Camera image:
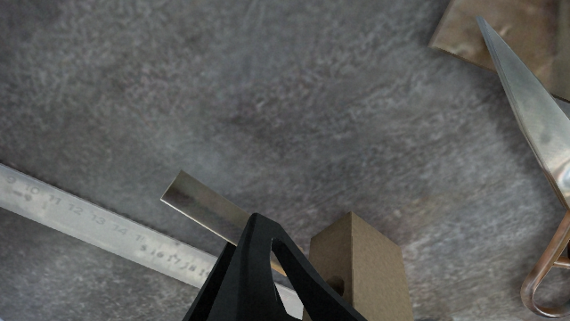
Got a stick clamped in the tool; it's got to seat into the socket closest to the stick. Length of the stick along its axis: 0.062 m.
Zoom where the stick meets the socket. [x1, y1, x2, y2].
[200, 101, 420, 321]
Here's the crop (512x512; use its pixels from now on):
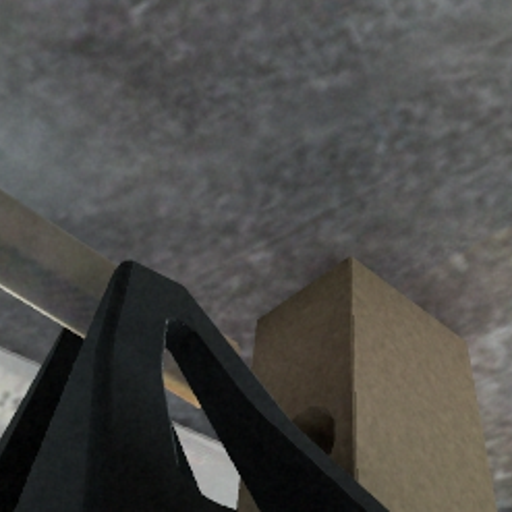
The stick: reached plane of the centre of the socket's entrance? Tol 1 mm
No
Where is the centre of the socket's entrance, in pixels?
(303, 448)
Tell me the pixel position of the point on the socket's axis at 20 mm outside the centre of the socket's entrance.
(219, 395)
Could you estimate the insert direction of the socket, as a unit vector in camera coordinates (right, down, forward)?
[0.77, 0.58, 0.27]
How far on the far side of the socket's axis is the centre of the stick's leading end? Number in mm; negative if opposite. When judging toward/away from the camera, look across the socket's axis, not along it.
9.3
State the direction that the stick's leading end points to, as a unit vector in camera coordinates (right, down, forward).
[0.78, 0.57, 0.27]
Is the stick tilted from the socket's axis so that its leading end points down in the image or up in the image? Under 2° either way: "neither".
neither
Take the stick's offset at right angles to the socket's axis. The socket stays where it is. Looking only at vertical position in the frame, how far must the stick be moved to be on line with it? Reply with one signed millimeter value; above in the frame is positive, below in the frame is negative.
-2.8 mm
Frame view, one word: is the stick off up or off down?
up
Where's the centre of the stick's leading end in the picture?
(217, 374)
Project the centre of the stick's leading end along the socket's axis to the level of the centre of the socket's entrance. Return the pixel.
(286, 419)
